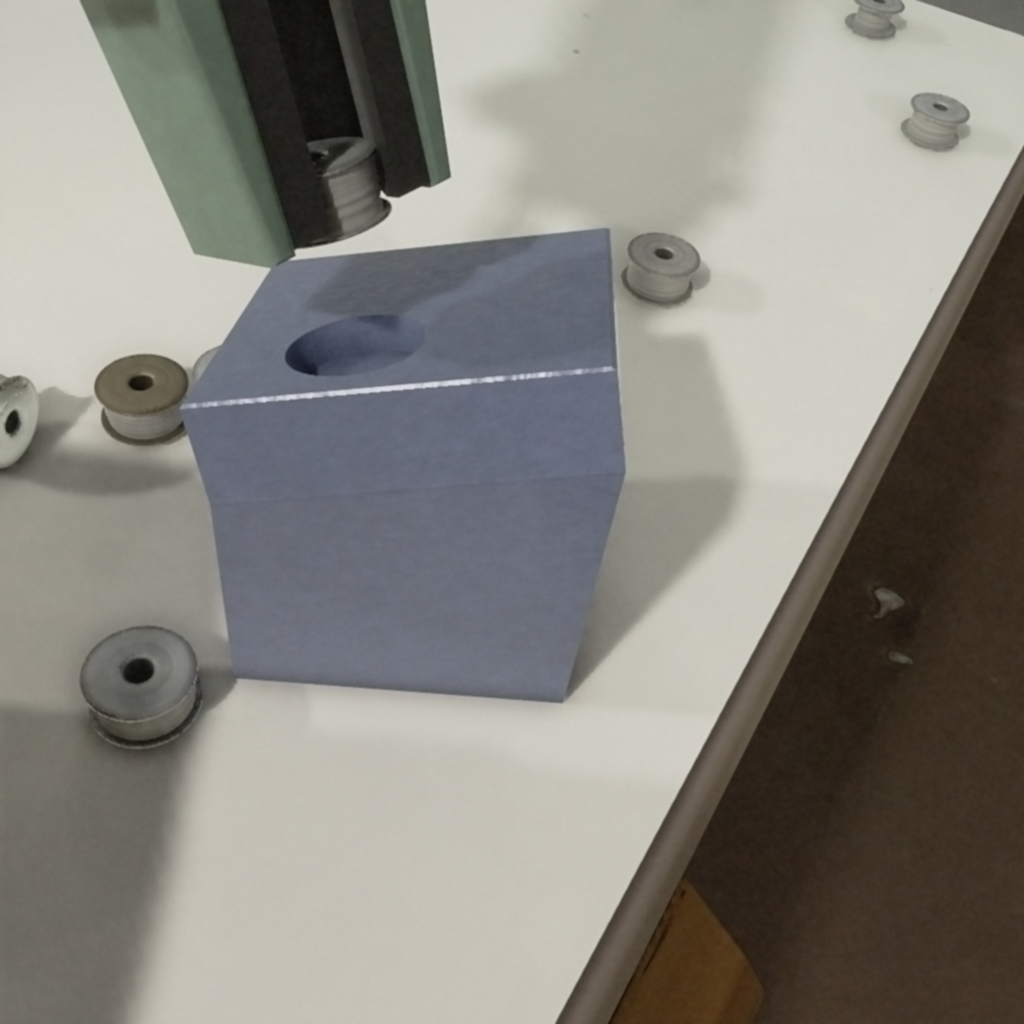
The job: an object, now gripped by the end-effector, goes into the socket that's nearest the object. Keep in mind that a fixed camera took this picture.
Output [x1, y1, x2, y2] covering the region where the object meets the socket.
[210, 190, 470, 450]
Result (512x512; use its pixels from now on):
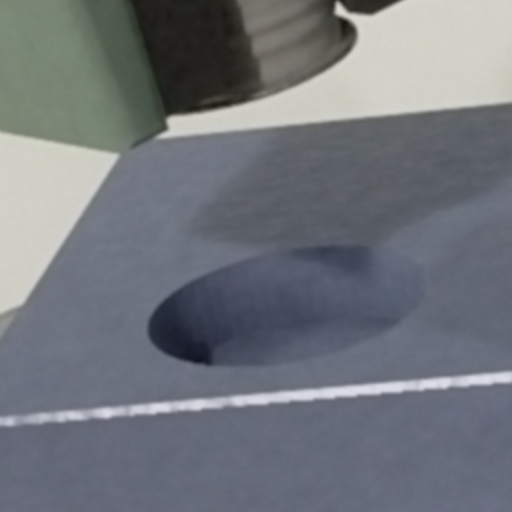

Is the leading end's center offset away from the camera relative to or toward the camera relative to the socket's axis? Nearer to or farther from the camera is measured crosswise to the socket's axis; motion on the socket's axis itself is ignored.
Away

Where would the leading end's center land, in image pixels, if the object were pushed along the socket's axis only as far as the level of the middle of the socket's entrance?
(282, 296)

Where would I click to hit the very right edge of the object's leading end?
(360, 40)

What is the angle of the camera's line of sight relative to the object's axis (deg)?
73

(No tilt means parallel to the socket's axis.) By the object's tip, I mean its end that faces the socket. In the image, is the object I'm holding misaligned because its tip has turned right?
Yes

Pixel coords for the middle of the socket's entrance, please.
(288, 303)

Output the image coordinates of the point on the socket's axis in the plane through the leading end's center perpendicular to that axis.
(239, 78)

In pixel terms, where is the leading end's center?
(233, 73)

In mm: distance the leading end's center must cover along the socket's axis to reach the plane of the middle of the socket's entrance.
20.4 mm
